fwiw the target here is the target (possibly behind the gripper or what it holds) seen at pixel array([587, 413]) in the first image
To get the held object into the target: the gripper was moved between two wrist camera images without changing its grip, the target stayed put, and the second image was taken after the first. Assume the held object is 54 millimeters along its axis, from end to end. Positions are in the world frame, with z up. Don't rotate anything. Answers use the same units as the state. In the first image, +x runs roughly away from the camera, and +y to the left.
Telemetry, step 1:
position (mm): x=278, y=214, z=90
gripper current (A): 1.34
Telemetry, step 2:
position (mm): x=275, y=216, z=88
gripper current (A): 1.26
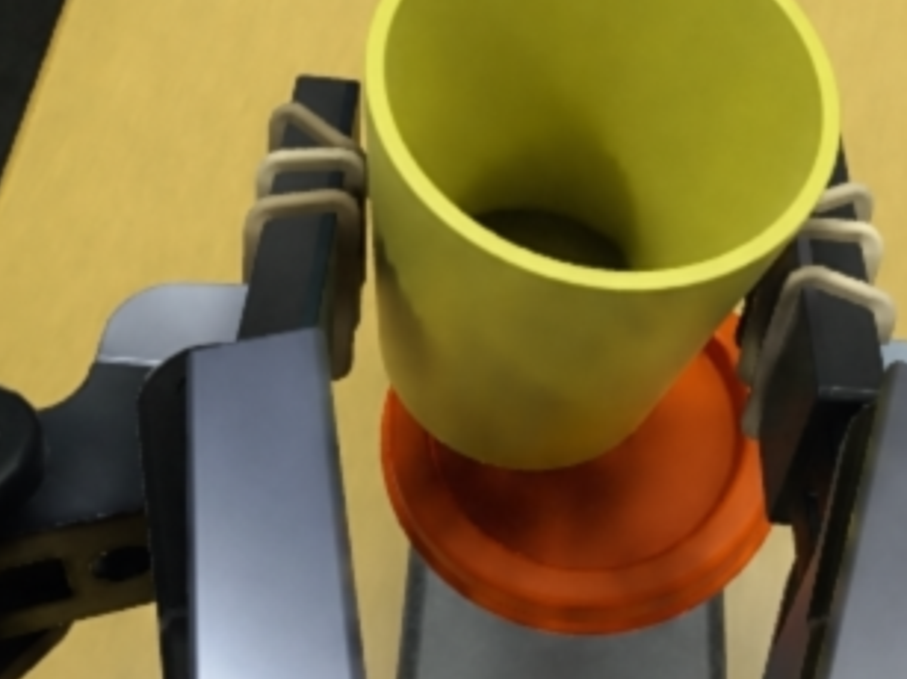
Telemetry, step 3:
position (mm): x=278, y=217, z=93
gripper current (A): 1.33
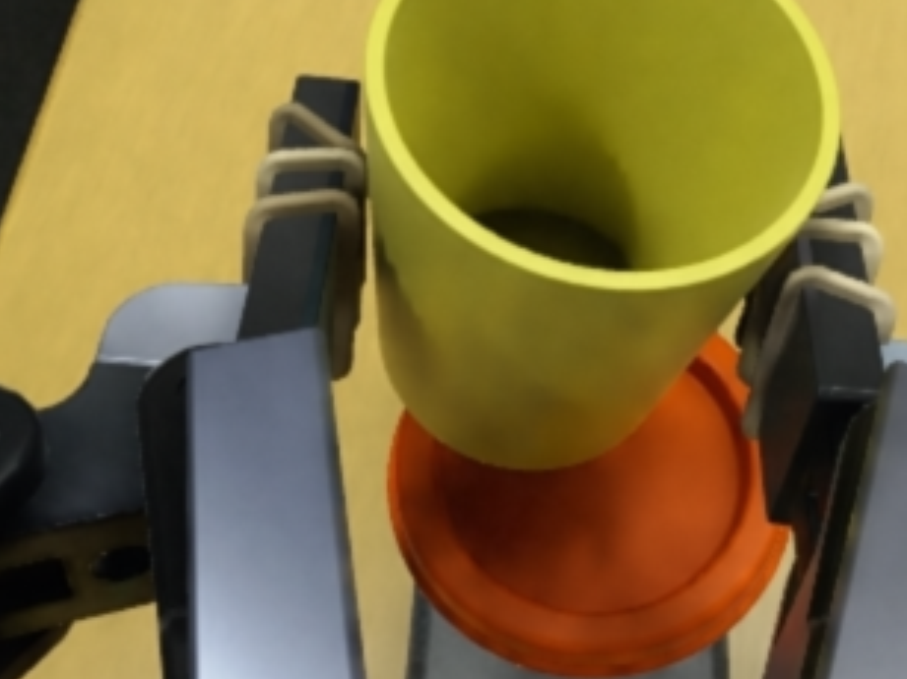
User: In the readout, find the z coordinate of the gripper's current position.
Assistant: 93
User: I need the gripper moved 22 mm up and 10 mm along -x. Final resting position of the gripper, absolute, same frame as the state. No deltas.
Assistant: x=268, y=217, z=115
